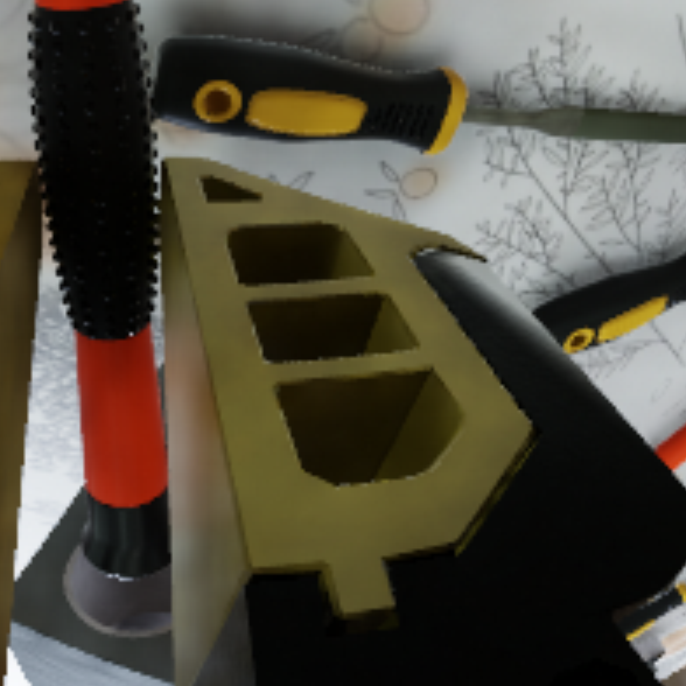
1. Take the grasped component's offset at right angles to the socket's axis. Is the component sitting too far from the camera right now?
Yes
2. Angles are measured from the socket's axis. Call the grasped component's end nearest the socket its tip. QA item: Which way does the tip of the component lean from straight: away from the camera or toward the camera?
The tip leans 9° toward the camera.
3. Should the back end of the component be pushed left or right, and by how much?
Left, 2°
